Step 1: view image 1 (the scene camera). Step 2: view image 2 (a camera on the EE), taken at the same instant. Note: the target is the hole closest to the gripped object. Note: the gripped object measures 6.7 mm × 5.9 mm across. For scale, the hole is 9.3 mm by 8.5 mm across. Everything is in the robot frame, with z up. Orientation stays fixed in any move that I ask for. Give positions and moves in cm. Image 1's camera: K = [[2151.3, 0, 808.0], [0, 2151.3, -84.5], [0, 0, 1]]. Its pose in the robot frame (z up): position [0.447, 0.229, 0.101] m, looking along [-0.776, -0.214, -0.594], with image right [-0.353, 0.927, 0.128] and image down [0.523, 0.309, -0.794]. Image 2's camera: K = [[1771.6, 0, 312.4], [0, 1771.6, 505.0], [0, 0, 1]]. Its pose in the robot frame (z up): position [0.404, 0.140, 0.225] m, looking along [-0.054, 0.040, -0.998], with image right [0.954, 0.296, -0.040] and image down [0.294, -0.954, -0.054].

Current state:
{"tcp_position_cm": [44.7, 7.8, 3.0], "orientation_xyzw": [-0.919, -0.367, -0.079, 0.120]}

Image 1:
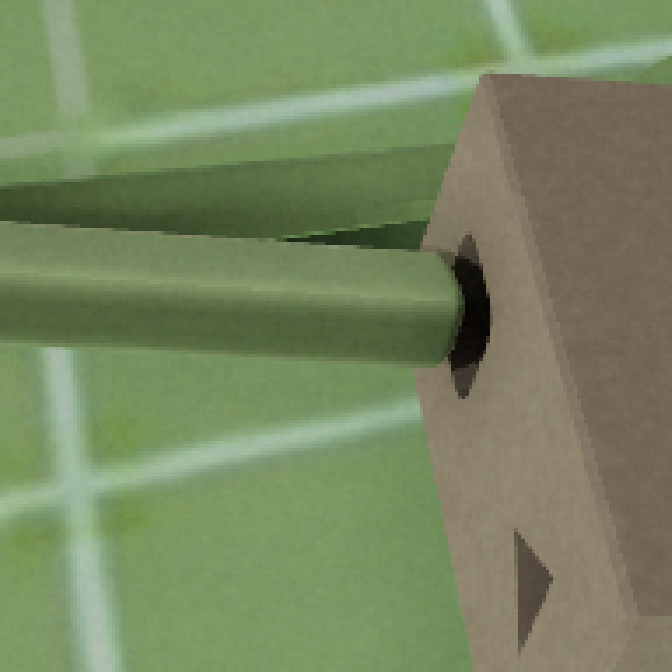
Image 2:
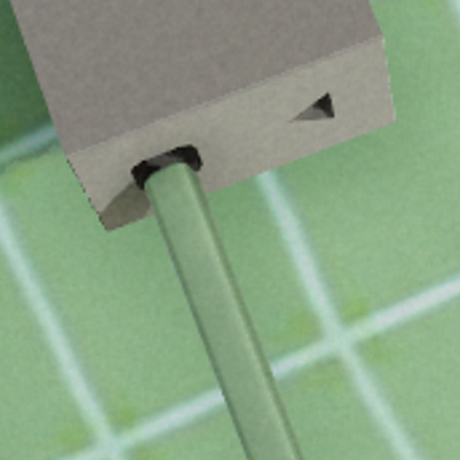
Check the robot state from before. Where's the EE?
[44.7, 7.8, 3.0]
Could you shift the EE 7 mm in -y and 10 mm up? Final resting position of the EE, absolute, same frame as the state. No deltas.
[44.7, 7.1, 4.0]
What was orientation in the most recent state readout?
[-0.919, -0.367, -0.079, 0.120]
